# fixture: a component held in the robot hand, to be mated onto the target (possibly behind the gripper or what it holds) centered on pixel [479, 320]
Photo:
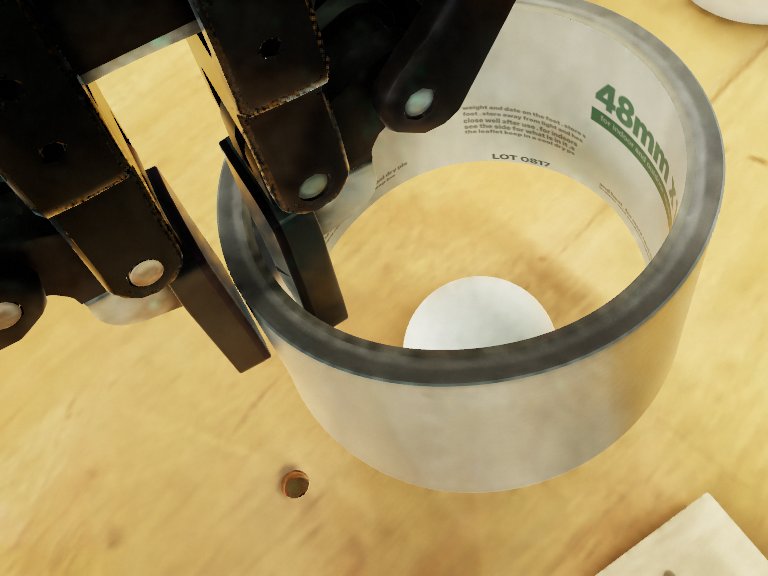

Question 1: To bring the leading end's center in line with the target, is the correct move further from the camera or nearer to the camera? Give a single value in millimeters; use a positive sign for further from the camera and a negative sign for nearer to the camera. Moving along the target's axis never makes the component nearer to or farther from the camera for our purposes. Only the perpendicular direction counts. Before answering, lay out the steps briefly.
Leading end at [480, 296], target at [479, 320]
Gap along the axis ≈ 11.3 mm
Pushed straight on, it lands at [480, 318]
Its miss has a component of 1.3 px further from the camera
Scale that way ≈ 3.77 px/mm
Offset = 1.3 / 3.77 = 0.3 mm
Answer: -0.3
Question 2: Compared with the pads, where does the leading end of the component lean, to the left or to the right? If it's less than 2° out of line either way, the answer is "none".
none
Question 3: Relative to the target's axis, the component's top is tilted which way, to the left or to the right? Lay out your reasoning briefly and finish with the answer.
Leading end at [480, 296]
30 mm back along its center line: [473, 217]
If it were straight, that would be at [480, 225]
The difference has a component of 7.0 px to the left
At about 5.13 px/mm, that's 7.0 / 5.13 = 1.4 mm
Its top leans asin(1.4 / 30) = 3° that way, so its leading end points to the right
Answer: left
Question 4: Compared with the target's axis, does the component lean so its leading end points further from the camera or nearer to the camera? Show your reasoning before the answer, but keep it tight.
If it were straight, the component would be seen about 28° from end-on
It's seen about 31° from end-on
Its top leans 31 - 28 = 3° further from the camera, so its leading end points nearer to the camera
Answer: nearer
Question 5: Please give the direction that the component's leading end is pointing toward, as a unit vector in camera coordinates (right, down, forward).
[0.14, 0.53, 0.84]
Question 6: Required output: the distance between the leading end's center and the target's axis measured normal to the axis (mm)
0.3 mm
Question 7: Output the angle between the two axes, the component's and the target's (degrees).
4°
